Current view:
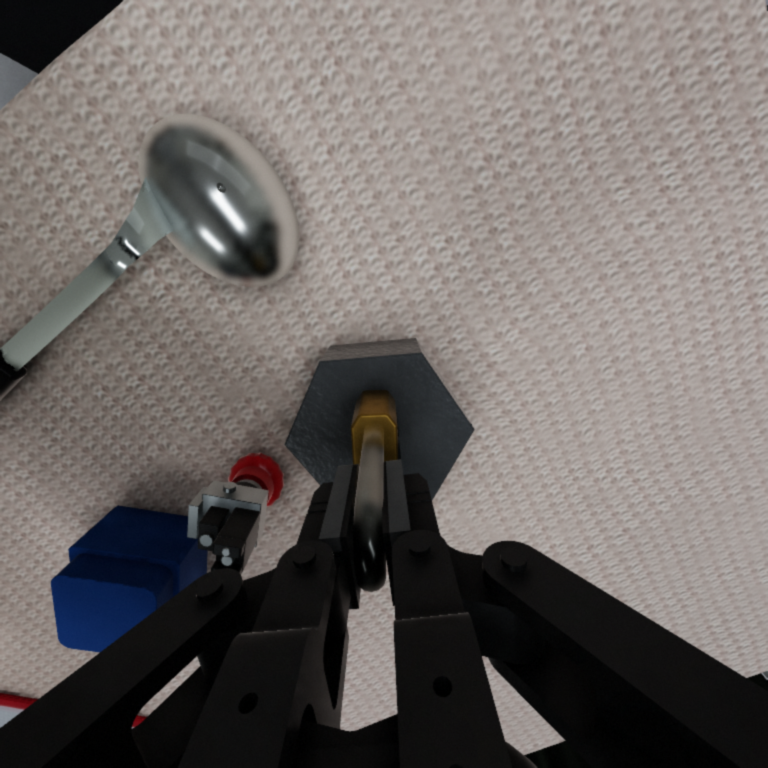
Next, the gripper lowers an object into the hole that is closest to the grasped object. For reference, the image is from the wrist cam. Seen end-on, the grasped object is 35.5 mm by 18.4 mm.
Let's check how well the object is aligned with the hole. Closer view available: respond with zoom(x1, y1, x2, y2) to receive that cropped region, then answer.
zoom(190, 270, 540, 620)
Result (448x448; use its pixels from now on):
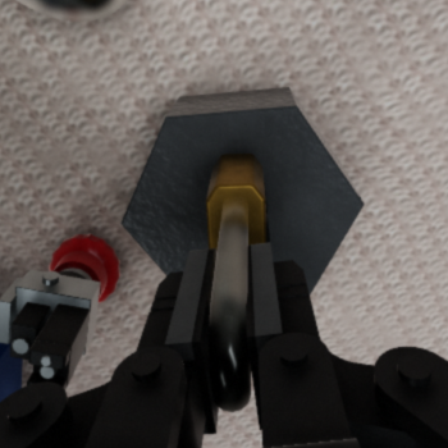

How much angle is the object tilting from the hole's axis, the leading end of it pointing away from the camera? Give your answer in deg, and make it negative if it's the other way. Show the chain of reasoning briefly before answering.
If it were straight, the object would be seen about 25° from end-on
It's seen about 23° from end-on
Its rear end leans 25 - 23 = 2° towards the camera, so its leading end points away from the camera
=> 2

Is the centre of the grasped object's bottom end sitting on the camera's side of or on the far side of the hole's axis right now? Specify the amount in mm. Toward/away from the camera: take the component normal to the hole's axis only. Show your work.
Leading end at (238, 197), hole at (241, 214)
Gap along the axis ≈ 2.4 mm
Pushed straight in, it lands at (239, 194)
Its miss has a component of 19.7 px towards the camera
Scale that way ≈ 2.35 px/mm
Offset = 19.7 / 2.35 = 8.4 mm
=> camera's side, 8.4 mm

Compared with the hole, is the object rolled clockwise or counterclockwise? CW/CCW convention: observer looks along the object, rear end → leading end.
clockwise

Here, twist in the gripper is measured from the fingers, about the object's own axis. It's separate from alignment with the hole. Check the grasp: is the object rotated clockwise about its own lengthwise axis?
yes
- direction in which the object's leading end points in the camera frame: [0.00, -0.29, 0.96]
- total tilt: 1 degree
